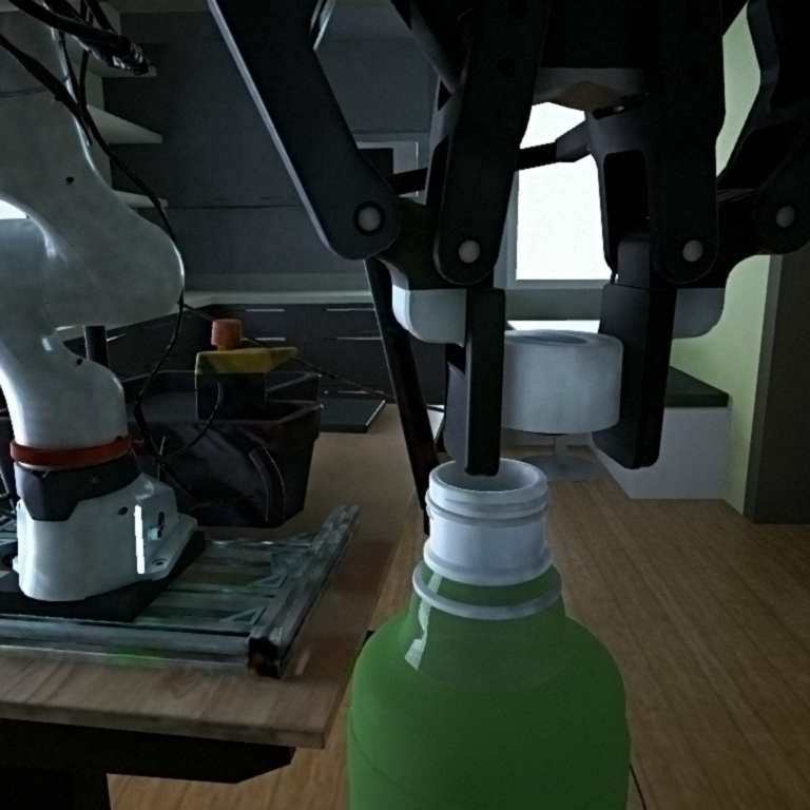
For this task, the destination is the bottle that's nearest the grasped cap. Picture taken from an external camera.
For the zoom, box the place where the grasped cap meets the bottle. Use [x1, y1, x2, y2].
[370, 190, 740, 560]
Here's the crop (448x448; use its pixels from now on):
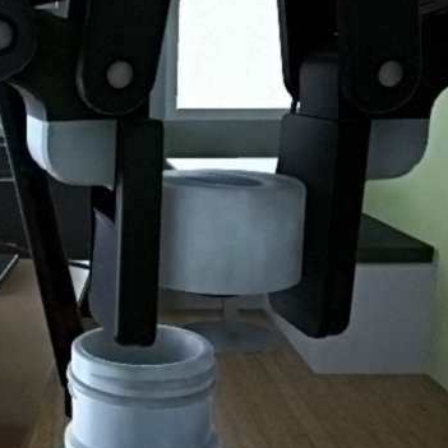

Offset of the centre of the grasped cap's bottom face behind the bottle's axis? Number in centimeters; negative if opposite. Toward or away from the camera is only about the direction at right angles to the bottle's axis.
0.26

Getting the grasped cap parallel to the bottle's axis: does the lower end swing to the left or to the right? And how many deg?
Right, 1°

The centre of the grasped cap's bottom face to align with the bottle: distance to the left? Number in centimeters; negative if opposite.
1.26

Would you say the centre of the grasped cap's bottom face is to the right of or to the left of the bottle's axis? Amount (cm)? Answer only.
Right, 1.26 cm

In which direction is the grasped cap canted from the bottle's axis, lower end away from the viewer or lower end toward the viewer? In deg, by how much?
Away, 1°

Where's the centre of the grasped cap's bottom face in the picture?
[213, 272]

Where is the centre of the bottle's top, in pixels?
[141, 343]

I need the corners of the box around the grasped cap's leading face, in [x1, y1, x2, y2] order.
[130, 253, 300, 295]

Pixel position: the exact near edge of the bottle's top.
[138, 368]

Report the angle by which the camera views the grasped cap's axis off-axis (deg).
76°

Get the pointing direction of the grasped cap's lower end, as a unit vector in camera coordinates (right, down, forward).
[0.00, 0.97, 0.23]

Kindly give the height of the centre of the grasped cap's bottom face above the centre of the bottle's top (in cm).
1.32 cm

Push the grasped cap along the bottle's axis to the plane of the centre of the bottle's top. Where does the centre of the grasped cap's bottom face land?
[211, 342]

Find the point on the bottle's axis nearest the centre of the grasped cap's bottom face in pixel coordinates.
[143, 273]
